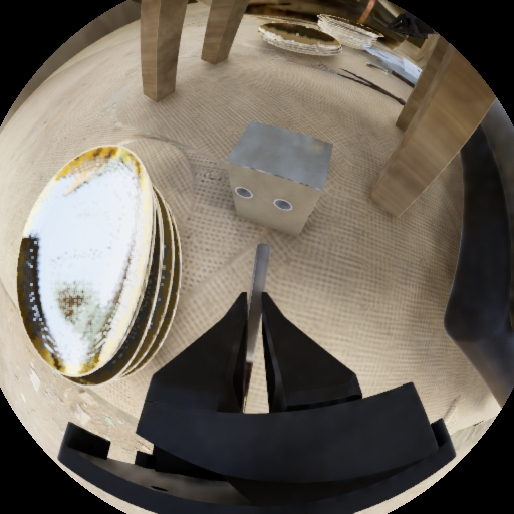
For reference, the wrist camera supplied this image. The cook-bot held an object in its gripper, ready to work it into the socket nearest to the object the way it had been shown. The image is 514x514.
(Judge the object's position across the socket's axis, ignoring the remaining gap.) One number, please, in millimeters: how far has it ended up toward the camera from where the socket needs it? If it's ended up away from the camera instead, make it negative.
+7 mm

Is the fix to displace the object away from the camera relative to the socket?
Yes

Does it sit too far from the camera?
No.

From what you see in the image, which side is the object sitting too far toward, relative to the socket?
The left

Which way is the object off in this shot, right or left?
It's off to the left.

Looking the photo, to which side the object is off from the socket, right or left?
Left

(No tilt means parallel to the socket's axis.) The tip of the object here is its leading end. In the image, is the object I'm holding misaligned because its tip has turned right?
No

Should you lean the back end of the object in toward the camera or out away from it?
toward

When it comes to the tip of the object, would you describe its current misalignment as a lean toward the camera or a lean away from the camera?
Toward
